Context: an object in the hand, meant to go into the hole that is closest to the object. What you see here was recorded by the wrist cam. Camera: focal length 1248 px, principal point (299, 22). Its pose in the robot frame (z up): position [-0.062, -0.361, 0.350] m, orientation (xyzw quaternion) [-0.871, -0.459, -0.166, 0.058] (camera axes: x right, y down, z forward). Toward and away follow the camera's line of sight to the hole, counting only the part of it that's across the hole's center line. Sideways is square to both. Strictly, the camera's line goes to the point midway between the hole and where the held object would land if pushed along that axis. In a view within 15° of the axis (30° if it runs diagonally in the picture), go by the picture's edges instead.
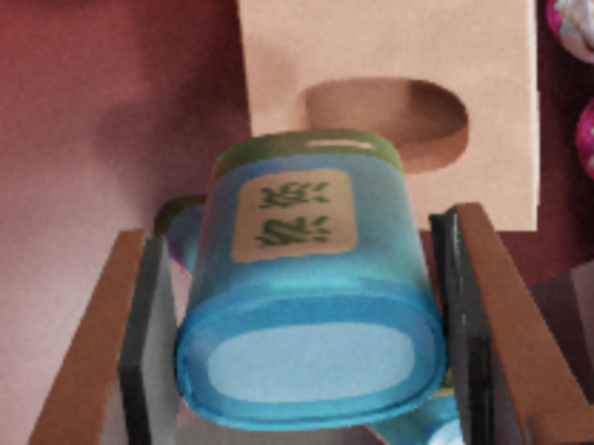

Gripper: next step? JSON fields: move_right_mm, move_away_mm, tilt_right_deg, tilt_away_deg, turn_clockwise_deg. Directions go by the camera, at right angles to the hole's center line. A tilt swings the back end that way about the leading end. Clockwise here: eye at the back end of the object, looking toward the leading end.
{"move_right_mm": 9.6, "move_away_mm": -0.2, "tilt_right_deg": -9, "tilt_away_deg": 8, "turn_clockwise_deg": 0}
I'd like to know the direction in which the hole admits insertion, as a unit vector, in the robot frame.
[0.08, 0.56, -0.82]
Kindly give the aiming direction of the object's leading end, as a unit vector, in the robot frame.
[0.04, 0.37, -0.93]
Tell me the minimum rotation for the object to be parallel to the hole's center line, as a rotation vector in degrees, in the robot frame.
[12, -2, 0]
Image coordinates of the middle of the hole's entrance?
(377, 127)
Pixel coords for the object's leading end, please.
(307, 178)
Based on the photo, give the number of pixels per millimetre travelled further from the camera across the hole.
3.9
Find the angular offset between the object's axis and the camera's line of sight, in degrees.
20
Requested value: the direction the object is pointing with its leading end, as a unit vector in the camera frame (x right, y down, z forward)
[0.00, -0.23, 0.97]
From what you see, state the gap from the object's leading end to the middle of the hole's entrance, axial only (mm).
37.8
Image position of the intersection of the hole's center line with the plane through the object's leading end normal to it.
(350, 196)
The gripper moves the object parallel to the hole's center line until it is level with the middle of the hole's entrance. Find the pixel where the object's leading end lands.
(338, 111)
